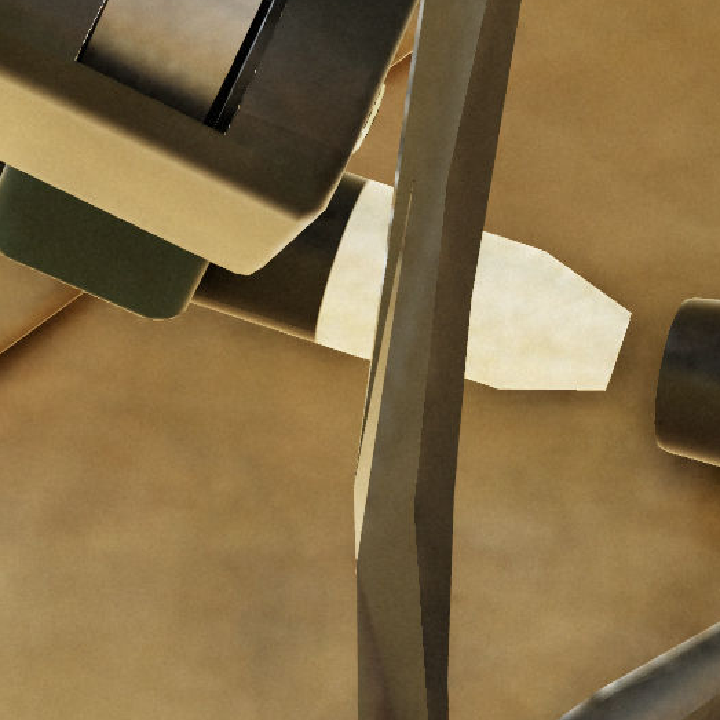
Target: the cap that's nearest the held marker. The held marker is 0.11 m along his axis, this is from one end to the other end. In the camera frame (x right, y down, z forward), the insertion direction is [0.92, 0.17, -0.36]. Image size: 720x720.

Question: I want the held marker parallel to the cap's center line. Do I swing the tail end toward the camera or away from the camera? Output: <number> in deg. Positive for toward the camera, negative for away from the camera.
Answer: -11
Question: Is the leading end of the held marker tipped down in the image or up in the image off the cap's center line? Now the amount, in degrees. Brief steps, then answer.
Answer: Leading end at [618, 351]
30 mm back along its center line: [330, 257]
If it were straight, that would be at [332, 300]
The difference has a component of 42.1 px up in the image
At about 9.88 px/mm, that's 42.1 / 9.88 = 4.3 mm
Its tail end leans asin(4.3 / 30) = 8° that way, so its leading end points down in the image
=> down, 8°
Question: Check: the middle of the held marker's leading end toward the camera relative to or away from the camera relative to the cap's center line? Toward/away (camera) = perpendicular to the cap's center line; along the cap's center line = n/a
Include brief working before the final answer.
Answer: Leading end at [618, 351], cap at [677, 374]
Gap along the axis ≈ 5.8 mm
Pushed straight in, it lands at [676, 361]
Its miss has a component of 3.3 px toward the camera
Scale that way ≈ 2.0 px/mm
Offset = 3.3 / 2.0 = 1.6 mm
=> toward
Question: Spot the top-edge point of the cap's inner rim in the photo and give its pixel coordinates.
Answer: [690, 300]
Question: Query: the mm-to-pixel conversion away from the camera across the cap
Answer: 2.0
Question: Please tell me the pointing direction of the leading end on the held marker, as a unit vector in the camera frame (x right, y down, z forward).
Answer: [0.94, 0.31, -0.17]
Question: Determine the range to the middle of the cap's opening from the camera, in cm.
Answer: 30.4 cm
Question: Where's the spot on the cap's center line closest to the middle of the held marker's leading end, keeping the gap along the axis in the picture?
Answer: [619, 363]
